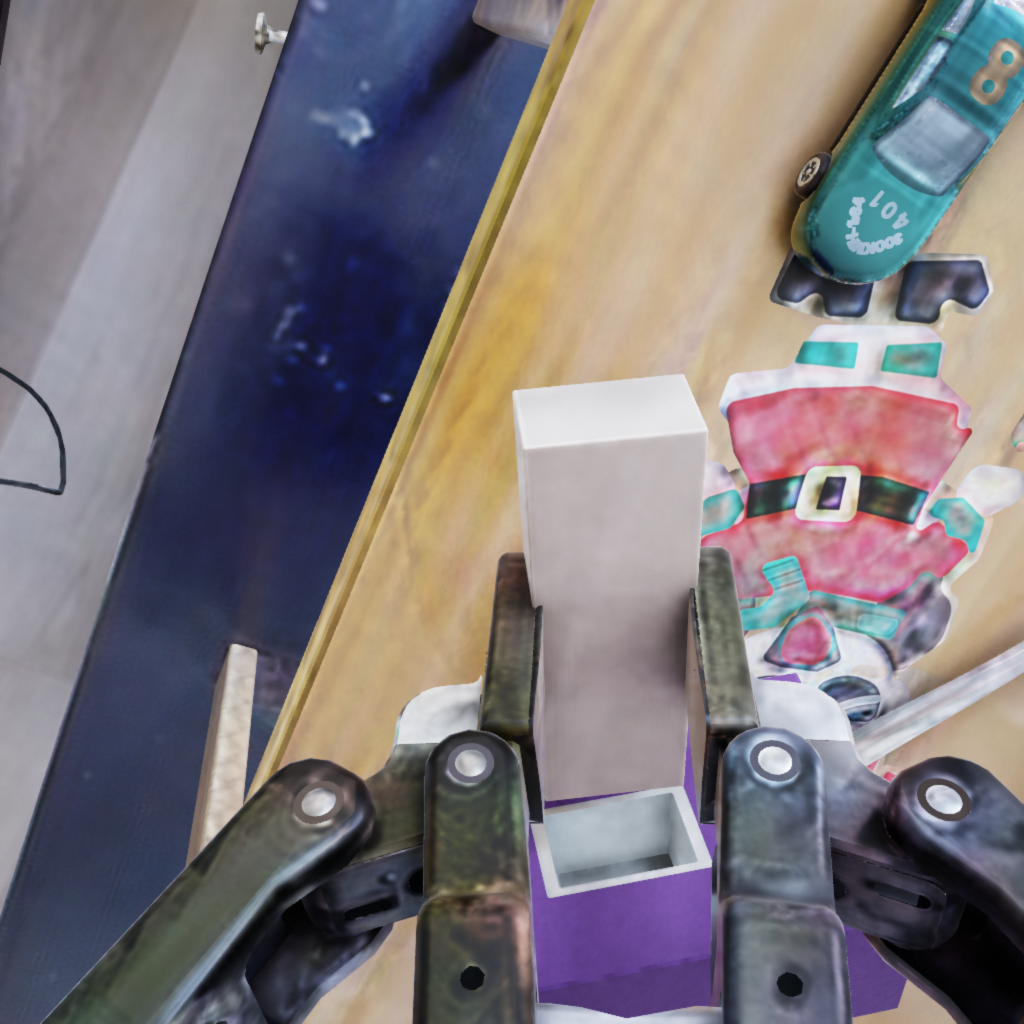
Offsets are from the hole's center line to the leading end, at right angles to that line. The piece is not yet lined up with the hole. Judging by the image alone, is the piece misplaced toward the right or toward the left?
Toward the left

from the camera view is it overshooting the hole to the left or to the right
to the left

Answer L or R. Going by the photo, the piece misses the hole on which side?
L

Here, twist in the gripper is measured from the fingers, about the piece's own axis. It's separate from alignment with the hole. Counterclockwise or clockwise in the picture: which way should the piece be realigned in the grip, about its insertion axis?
clockwise

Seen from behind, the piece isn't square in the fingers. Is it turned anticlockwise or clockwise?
anticlockwise

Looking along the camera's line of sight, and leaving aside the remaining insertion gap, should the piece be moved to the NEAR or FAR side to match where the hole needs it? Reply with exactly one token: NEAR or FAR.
NEAR

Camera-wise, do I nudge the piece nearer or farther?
nearer

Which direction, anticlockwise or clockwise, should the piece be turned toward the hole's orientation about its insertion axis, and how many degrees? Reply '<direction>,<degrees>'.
anticlockwise,5

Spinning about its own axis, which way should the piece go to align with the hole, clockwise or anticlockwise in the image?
It should go anticlockwise.
